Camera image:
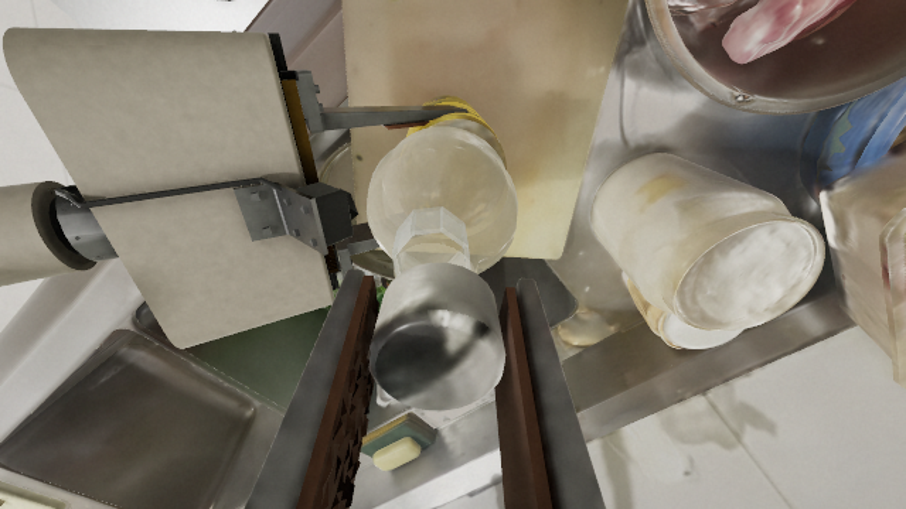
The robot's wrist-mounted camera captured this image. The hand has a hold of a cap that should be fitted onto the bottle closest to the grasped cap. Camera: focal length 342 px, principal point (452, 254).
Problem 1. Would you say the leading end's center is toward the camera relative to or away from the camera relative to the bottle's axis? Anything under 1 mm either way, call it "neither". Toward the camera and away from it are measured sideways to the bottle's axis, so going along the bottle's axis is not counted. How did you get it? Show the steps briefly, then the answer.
Leading end at (439, 311), bottle at (431, 263)
Gap along the axis ≈ 18.0 mm
Pushed straight on, it lands at (439, 273)
Its miss has a component of 9.4 px away from the camera
Scale that way ≈ 2.76 px/mm
Offset = 9.4 / 2.76 = 3.4 mm
So: Away
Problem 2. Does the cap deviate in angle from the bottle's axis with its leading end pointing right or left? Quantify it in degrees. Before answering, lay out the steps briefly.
Leading end at (439, 311)
20 mm back along its center line: (436, 371)
If it were straight, that would be at (438, 372)
The difference has a component of 1.9 px left
At about 4.73 px/mm, that's 1.9 / 4.73 = 0.4 mm
Its back end leans asin(0.4 / 20) = 1° that way, so its leading end points right
So: Right, 1 degree
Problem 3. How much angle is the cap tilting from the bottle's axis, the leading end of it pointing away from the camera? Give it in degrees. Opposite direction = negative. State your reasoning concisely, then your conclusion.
If it were straight, the cap would be seen about 40° from end-on
It's seen about 39° from end-on
Its back end leans 40 - 39 = 1° toward the camera, so its leading end points away from the camera
So: +1
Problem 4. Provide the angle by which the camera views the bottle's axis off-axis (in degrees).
32 degrees
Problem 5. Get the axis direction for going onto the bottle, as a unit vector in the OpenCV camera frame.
[-0.03, -0.50, 0.86]
